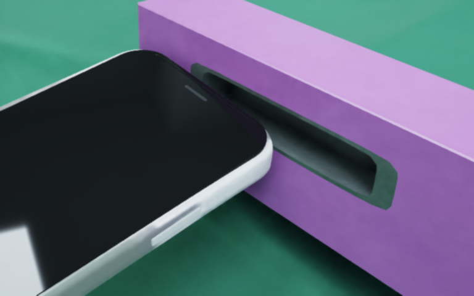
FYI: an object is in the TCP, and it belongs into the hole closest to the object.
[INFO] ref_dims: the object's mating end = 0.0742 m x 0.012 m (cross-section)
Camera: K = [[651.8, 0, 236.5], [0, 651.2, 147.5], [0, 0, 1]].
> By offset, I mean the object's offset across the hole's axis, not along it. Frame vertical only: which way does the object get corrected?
Toward the bottom
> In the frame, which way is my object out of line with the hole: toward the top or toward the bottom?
top
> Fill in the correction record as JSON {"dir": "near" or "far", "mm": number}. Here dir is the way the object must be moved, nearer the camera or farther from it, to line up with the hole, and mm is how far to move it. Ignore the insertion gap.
{"dir": "near", "mm": 25.1}
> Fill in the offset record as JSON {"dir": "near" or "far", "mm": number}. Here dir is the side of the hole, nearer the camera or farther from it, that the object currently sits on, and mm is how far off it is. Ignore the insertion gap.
{"dir": "far", "mm": 25.1}
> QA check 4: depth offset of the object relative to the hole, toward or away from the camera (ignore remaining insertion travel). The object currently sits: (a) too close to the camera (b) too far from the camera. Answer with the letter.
b
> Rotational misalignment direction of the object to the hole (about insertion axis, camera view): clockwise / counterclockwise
clockwise
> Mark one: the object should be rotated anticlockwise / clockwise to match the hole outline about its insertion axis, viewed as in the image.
anticlockwise
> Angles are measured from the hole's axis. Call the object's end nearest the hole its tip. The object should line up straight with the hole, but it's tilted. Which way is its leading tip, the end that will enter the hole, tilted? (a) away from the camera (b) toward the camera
b
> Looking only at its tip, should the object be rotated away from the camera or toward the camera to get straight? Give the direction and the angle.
Away from the camera, 4°
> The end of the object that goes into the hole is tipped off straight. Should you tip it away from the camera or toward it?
away
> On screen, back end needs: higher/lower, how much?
Higher, 7°
